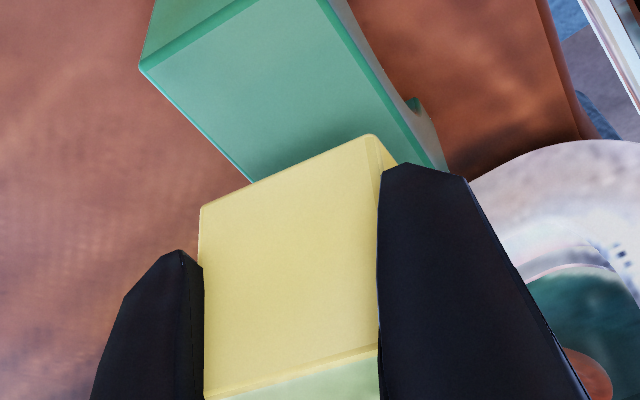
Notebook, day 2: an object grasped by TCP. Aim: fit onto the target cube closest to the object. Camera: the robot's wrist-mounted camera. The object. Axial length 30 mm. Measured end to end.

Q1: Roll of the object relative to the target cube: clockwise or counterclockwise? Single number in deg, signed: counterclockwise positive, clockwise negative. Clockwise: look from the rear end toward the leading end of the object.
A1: -1
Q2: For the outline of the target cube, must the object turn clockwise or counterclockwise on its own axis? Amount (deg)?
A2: counterclockwise, 1°
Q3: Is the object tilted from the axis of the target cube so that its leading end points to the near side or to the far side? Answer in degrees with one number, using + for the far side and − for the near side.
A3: -8
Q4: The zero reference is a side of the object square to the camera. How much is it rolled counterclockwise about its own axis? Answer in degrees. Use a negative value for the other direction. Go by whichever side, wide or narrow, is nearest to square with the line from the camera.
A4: +26
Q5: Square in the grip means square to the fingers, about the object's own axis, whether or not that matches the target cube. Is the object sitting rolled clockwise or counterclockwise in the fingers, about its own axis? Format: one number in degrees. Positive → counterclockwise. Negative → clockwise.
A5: 0
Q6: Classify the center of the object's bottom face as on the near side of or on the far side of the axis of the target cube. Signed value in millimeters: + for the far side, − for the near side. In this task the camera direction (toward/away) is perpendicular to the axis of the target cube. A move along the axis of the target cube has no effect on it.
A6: +1.8
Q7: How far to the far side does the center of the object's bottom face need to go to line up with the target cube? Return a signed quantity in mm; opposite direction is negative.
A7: -1.8
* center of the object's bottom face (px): x=328, y=215
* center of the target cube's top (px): x=323, y=153
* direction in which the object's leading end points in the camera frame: [-0.08, -0.81, 0.59]
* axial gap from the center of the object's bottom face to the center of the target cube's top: 13.1 mm
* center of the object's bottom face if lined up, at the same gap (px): x=329, y=207
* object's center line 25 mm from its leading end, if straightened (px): x=344, y=355
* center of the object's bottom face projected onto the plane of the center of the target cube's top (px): x=322, y=161
